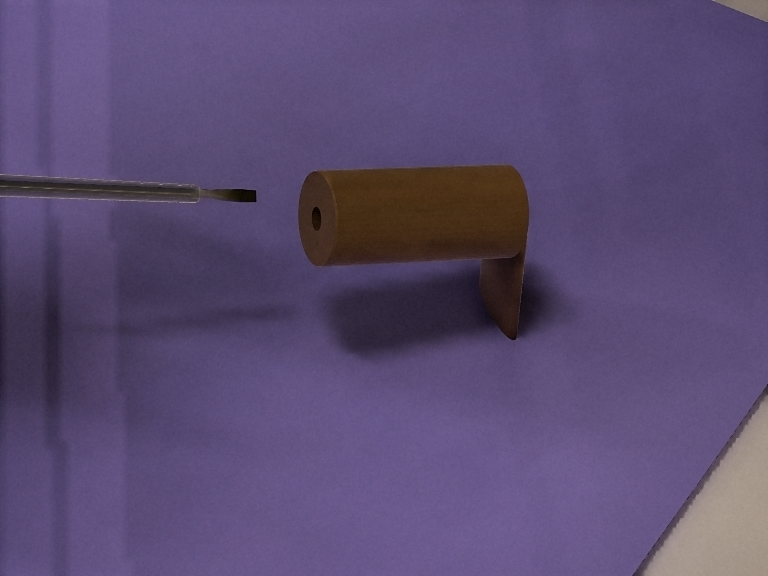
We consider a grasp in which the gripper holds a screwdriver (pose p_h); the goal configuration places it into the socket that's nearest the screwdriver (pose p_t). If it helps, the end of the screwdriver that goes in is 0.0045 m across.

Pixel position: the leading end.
[256, 196]

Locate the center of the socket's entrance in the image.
[316, 218]

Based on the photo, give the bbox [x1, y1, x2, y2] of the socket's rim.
[311, 206, 321, 231]

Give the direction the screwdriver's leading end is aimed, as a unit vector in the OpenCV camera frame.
[0.92, 0.03, 0.38]

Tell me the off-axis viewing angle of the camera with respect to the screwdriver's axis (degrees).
71 degrees

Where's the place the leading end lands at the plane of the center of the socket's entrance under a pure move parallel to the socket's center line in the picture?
[306, 194]

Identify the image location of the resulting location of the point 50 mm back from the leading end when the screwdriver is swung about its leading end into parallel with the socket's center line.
[50, 203]

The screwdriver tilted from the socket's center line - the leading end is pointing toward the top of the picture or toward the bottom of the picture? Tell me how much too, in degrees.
down, 4 degrees

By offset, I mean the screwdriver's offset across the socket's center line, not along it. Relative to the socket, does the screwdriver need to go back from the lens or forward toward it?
Forward toward the lens, 5.8 mm.

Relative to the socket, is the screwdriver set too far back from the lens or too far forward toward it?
Too far back from the lens, 5.8 mm.

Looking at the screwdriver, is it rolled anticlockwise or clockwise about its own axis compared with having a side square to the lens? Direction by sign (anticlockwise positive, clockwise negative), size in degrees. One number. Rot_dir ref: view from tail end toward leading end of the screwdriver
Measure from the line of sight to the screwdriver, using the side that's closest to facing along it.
12

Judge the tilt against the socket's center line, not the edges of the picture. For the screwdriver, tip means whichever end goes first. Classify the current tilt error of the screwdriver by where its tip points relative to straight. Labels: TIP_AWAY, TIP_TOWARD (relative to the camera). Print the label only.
TIP_TOWARD
